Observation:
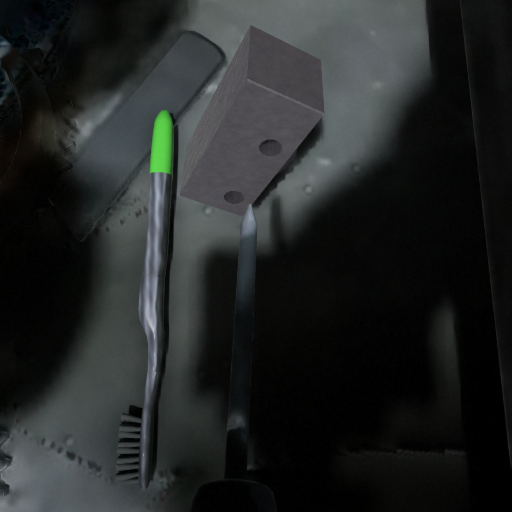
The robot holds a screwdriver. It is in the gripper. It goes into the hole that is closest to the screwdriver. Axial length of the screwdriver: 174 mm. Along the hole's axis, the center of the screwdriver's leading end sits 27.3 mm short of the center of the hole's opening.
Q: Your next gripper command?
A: Move the screwdriver 0.006 m right and 0.002 m away from the camera. Then guide it straight in.
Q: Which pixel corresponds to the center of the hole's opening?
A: (270, 148)
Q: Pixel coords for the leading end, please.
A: (250, 204)
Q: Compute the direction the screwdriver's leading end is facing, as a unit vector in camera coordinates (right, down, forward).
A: [0.03, -0.84, 0.55]
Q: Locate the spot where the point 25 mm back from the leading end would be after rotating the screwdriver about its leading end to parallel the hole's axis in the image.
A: (246, 273)
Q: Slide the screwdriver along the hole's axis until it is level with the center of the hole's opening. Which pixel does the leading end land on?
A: (252, 143)
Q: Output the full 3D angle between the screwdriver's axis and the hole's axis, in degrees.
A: 0.0
